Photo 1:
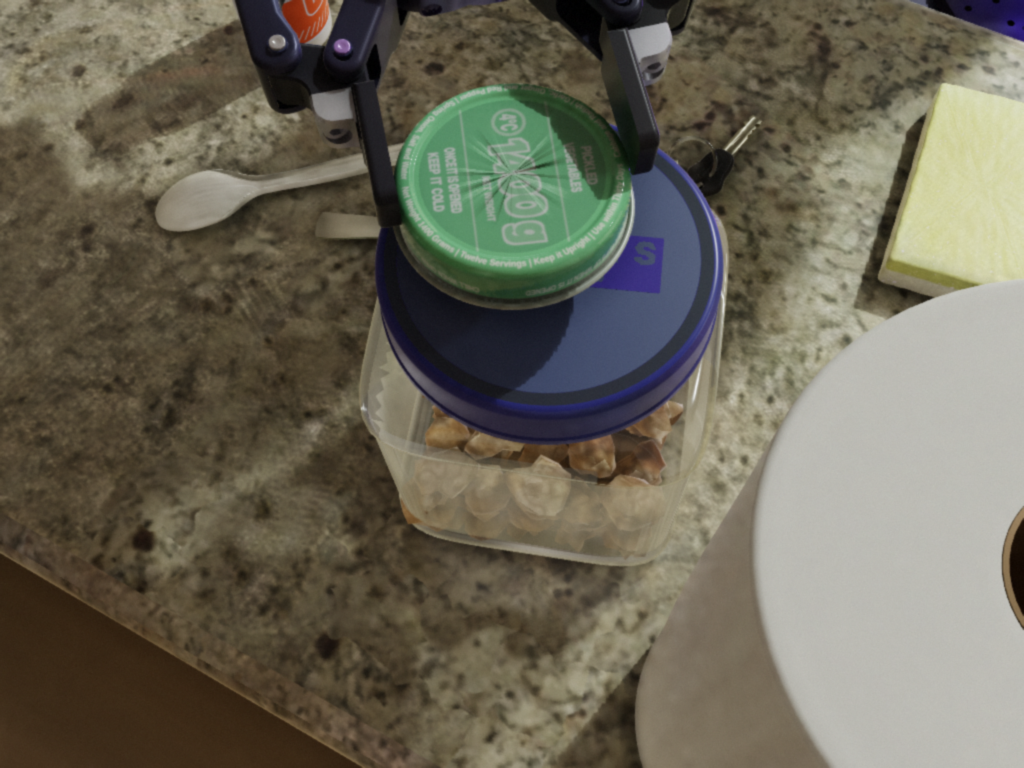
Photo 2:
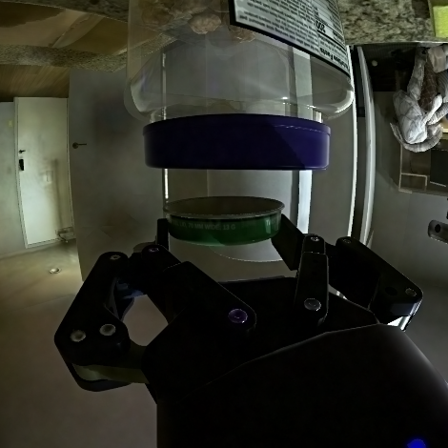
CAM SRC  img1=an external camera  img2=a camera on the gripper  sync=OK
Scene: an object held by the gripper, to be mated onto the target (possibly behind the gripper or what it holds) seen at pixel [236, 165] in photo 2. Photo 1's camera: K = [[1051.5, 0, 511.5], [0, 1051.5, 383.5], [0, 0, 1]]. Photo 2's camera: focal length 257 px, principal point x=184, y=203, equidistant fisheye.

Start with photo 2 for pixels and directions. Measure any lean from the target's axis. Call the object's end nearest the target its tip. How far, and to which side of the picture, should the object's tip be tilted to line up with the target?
2° to the right
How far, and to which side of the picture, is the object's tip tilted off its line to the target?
2° to the left
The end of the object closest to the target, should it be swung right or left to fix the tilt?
It should be swung right.
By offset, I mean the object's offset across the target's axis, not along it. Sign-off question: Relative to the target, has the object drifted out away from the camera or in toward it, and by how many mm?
In toward the camera, 8.0 mm
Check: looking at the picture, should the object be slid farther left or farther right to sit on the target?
Farther right
